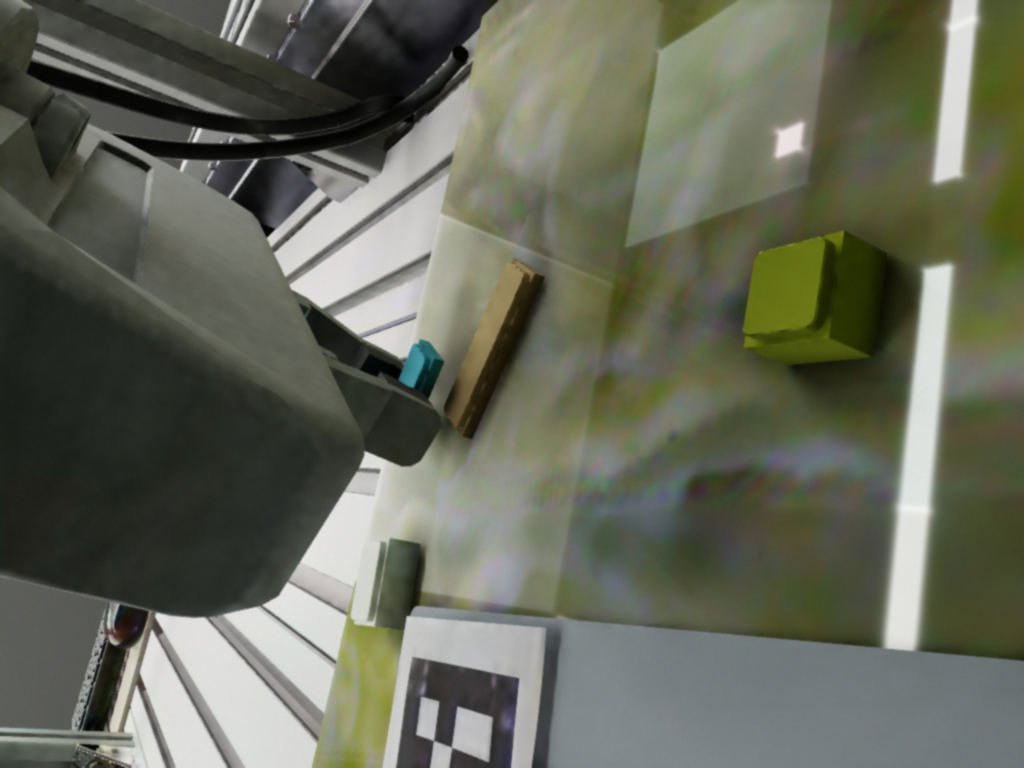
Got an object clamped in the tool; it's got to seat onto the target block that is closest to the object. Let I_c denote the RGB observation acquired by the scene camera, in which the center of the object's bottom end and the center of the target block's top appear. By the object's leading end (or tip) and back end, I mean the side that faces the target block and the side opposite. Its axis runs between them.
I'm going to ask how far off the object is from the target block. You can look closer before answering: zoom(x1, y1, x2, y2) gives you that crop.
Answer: zoom(200, 180, 610, 590)
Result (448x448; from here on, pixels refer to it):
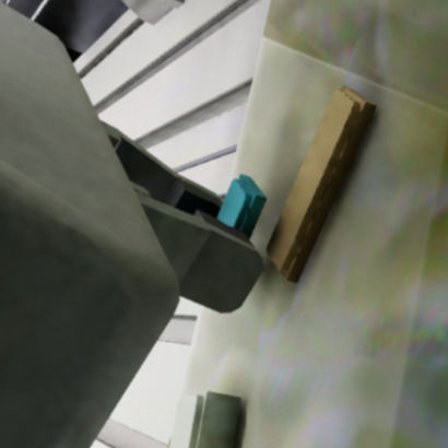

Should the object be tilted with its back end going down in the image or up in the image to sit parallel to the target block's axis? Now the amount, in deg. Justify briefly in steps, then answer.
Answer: Leading end at (236, 240)
10 mm back along its center line: (202, 231)
If it were straight, that would be at (202, 230)
The difference has a component of 0.5 px down in the image
At about 3.84 px/mm, that's 0.5 / 3.84 = 0.1 mm
Its back end leans asin(0.1 / 10) = 1° that way, so its leading end points up in the image
=> 1 degree up

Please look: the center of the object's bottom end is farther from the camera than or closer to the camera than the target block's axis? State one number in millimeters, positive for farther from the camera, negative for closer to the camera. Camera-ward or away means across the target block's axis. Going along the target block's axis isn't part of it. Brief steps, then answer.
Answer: Leading end at (236, 240), target block at (307, 179)
Gap along the axis ≈ 4.1 mm
Pushed straight on, it lands at (250, 244)
Its miss has a component of 35.7 px farther from the camera
Scale that way ≈ 1.55 px/mm
Offset = 35.7 / 1.55 = 23.0 mm
=> 23.0

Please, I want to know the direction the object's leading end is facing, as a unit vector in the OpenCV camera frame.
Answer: [0.85, 0.25, 0.47]

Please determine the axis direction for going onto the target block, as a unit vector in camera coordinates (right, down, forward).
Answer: [0.85, 0.26, 0.46]
